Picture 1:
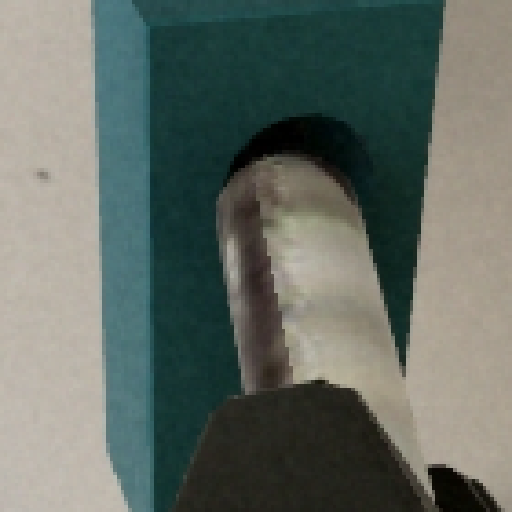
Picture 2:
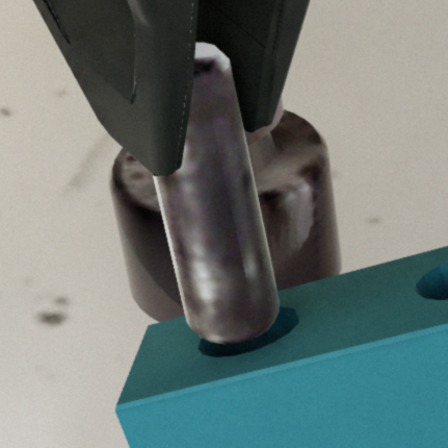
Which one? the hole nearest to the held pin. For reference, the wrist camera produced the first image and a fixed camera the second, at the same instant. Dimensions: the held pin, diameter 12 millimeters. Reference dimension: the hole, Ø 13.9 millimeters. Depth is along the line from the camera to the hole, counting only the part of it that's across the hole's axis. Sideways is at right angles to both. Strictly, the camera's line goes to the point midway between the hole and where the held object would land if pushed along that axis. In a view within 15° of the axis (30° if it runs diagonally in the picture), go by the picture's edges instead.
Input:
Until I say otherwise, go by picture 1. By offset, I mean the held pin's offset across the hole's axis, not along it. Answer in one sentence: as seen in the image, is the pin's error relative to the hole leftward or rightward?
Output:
Its error is leftward.
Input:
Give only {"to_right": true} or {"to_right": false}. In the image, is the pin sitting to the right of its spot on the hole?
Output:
{"to_right": false}
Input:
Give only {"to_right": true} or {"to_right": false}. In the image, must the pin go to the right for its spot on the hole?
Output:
{"to_right": true}
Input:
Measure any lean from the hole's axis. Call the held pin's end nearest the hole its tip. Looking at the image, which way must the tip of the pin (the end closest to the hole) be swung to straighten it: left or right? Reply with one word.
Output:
left
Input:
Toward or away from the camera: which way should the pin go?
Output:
Away from the camera
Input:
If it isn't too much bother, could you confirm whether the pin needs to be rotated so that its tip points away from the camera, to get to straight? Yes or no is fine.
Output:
Yes
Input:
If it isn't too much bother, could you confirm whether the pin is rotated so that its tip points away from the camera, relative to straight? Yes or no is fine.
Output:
No
